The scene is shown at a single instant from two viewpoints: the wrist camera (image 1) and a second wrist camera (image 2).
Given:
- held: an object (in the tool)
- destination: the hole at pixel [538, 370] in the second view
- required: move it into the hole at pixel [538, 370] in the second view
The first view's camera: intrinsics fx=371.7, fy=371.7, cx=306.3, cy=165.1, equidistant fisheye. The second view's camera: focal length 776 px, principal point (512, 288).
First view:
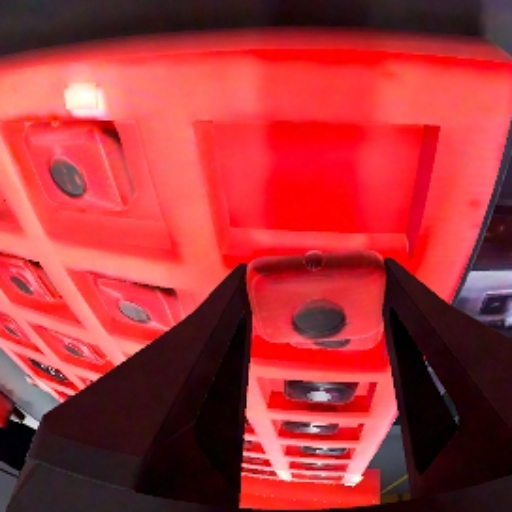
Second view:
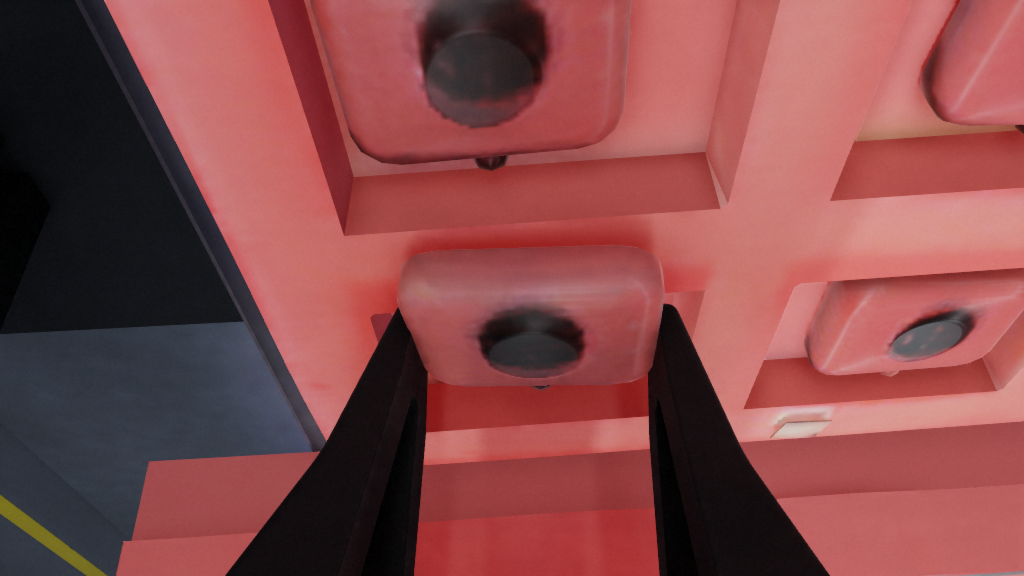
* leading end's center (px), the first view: (317, 291)
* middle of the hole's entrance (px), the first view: (314, 200)
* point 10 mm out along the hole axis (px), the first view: (312, 224)
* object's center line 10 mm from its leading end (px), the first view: (318, 315)
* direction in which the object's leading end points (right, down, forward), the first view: [-0.02, -0.45, 0.89]
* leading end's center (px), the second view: (534, 301)
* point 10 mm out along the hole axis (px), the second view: (542, 413)
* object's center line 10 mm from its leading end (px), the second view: (533, 354)
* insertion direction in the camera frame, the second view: [-0.06, -0.79, 0.61]
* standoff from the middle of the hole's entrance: 6 mm
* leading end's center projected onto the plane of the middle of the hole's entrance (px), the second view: (531, 273)
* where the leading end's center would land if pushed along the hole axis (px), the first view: (318, 277)
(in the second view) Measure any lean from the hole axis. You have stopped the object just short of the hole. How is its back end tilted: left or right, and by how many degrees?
Left, 5.7°
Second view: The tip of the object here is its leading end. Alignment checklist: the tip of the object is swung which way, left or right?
right
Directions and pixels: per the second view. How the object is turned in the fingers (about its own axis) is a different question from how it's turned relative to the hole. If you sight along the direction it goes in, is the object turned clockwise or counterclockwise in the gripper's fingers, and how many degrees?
Counterclockwise, 2.6 degrees
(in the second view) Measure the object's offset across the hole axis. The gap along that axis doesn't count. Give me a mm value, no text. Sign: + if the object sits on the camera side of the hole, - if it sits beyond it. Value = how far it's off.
32
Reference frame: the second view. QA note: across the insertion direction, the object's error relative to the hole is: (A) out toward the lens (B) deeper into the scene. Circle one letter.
A
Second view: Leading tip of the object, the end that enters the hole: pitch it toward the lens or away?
Away
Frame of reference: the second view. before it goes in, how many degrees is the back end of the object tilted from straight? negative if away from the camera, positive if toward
-5.2°
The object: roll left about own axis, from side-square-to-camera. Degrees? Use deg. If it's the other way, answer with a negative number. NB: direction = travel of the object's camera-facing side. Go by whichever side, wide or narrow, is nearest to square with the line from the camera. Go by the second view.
4.5
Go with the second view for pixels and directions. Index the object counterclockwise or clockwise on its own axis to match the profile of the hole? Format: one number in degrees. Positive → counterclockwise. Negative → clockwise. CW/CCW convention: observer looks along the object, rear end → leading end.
-3.6
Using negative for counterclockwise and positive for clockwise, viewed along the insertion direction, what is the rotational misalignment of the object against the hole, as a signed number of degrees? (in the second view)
-3.6°
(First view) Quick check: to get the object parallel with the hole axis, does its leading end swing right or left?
right
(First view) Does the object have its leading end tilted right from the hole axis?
no
